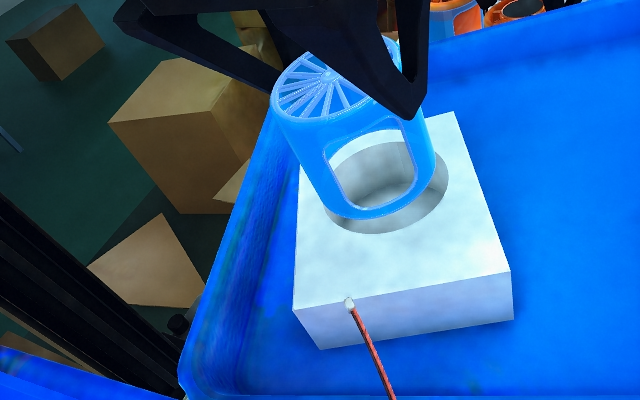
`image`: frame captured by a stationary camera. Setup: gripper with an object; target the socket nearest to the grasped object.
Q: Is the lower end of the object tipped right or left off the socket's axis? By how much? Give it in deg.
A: 4° right

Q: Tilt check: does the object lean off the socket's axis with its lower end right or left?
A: right

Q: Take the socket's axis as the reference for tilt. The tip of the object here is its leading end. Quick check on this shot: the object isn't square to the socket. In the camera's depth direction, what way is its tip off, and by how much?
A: Away from the camera, 3°

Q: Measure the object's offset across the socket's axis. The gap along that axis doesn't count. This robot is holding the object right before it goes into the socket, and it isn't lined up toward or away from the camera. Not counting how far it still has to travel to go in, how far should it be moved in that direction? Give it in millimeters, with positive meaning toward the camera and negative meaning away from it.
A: -2.4 mm

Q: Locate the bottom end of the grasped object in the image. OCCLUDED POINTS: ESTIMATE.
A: [374, 170]

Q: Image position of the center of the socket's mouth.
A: [382, 183]

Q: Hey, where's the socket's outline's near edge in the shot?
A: [398, 229]

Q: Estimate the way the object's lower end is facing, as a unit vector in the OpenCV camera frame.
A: [0.37, 0.62, 0.69]

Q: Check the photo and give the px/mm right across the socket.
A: 2.1

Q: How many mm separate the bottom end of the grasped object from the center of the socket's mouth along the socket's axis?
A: 11.9 mm

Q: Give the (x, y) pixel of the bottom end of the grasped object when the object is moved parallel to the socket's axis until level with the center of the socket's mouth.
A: [380, 188]

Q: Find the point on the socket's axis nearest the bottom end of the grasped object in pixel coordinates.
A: [377, 165]
